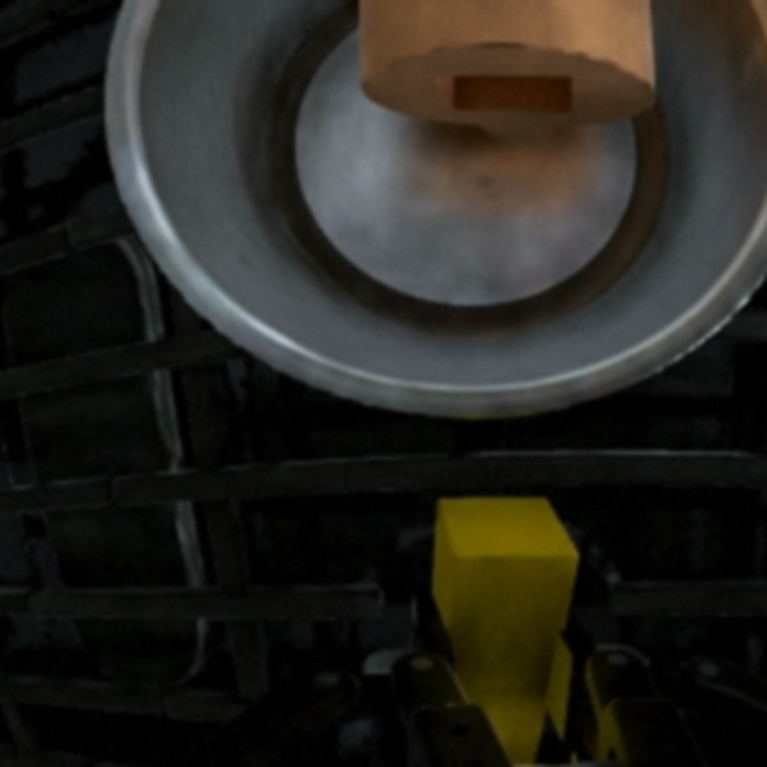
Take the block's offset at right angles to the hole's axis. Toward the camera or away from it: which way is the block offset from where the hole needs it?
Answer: Toward
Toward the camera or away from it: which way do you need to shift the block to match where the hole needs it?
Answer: Away
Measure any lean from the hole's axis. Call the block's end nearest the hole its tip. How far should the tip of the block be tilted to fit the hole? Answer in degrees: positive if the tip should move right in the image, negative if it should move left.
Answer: -2°
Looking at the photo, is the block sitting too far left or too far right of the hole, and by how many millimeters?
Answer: Too far right, 2 mm
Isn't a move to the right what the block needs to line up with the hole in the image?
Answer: No
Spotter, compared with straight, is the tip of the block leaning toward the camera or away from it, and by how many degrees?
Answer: Toward the camera, 8°
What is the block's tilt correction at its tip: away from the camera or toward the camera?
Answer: The tip needs 8° away from the camera.
